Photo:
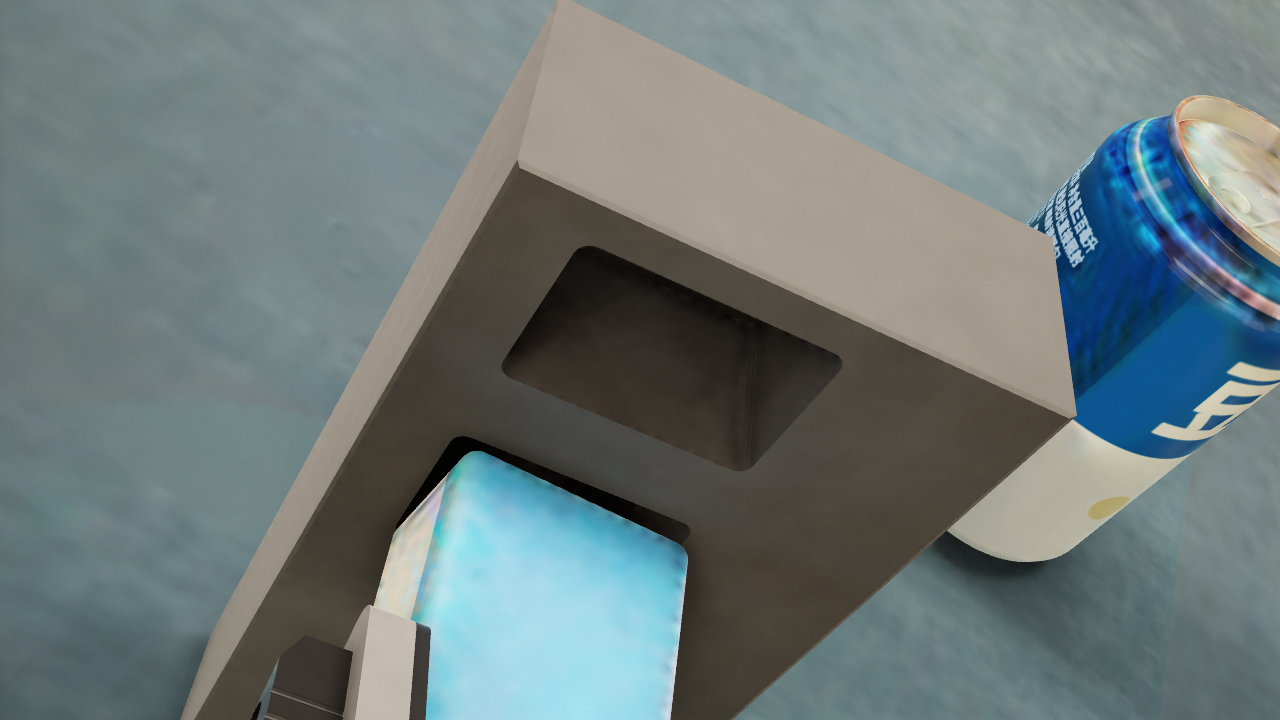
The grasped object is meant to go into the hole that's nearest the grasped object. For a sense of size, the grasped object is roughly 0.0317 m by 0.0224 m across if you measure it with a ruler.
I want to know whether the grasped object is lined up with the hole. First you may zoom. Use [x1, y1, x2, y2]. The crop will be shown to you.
[240, 190, 770, 720]
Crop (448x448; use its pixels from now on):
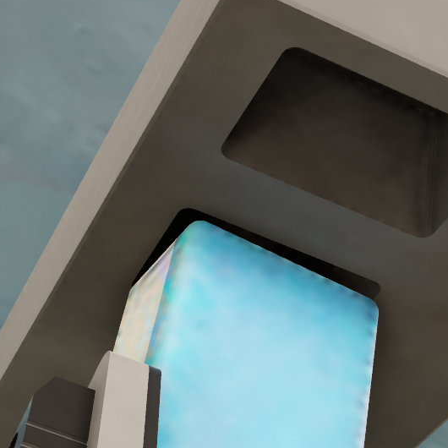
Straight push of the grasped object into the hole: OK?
No. Twist the grasped object 5 deg counterclockwise, as seen from its back end. Then push it straight in.
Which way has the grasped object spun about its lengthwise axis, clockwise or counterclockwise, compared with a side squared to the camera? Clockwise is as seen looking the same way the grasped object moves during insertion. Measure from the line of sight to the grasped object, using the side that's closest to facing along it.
clockwise
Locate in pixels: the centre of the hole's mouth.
(254,287)
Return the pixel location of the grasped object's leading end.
(255,292)
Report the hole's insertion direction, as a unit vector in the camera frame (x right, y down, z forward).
[0.10, -0.71, 0.70]
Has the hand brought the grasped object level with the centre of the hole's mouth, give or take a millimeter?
yes
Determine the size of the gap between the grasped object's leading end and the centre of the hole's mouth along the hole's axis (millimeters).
0.9
